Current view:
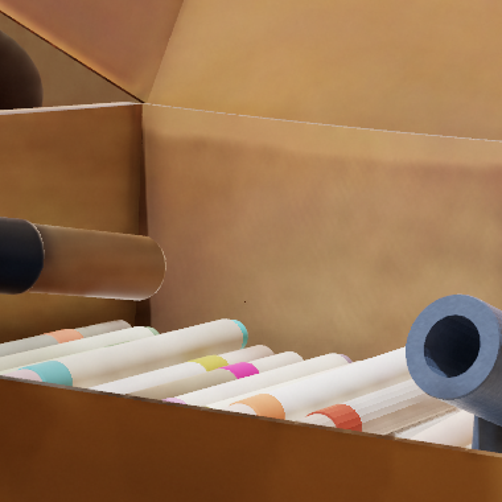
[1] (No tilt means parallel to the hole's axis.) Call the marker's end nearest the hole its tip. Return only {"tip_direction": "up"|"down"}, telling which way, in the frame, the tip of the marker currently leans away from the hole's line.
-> {"tip_direction": "up"}
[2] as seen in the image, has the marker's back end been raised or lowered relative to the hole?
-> it's been lowered.
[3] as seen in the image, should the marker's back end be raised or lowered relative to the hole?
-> it should be raised.
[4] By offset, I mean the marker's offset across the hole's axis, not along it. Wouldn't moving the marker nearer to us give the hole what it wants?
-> Yes
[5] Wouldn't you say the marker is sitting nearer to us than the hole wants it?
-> No
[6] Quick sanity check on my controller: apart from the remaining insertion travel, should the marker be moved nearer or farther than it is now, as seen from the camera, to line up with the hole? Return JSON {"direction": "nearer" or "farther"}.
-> {"direction": "nearer"}
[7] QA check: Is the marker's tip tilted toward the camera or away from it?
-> The tip is tilted 4° toward the camera.
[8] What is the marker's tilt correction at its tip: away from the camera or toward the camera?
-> The tip needs 4° away from the camera.
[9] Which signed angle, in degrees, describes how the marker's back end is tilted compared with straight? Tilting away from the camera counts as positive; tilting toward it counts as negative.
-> +4°
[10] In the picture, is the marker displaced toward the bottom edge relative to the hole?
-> Yes
